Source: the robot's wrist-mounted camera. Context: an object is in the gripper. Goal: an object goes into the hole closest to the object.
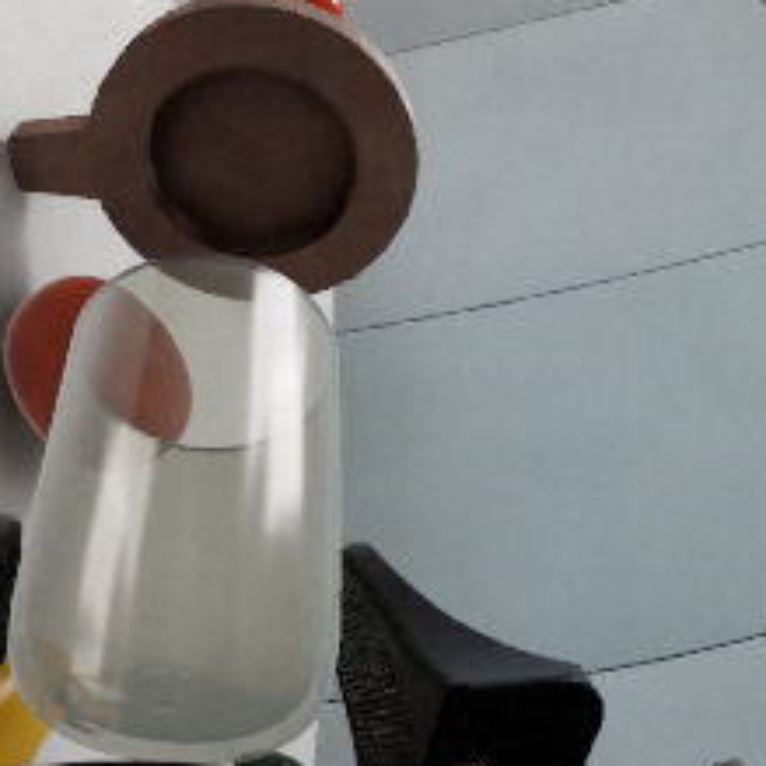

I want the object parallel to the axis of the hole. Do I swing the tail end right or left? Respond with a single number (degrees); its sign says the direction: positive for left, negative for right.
6.1

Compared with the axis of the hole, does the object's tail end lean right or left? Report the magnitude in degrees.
Right, 6.1°

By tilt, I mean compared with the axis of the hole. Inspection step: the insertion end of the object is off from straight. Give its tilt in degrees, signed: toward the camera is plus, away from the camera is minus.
-1.5°

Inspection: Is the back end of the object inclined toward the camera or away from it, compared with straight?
The back end is inclined 1.5° toward the camera.

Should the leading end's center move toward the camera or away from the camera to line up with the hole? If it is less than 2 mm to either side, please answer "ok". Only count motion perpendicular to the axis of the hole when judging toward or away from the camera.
Toward

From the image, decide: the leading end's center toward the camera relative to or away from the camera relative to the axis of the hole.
Away

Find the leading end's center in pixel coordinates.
(204, 361)

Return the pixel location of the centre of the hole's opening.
(248, 167)

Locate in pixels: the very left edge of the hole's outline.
(143, 140)

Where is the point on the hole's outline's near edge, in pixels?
(273, 69)

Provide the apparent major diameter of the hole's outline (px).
217 px

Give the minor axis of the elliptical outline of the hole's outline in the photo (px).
189 px

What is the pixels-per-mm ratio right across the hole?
3.1

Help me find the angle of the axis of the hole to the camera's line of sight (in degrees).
29.4°

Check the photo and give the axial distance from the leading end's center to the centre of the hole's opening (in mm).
76.1 mm

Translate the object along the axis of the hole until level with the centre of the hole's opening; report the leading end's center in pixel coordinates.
(244, 208)

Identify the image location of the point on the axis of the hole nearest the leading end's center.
(207, 315)
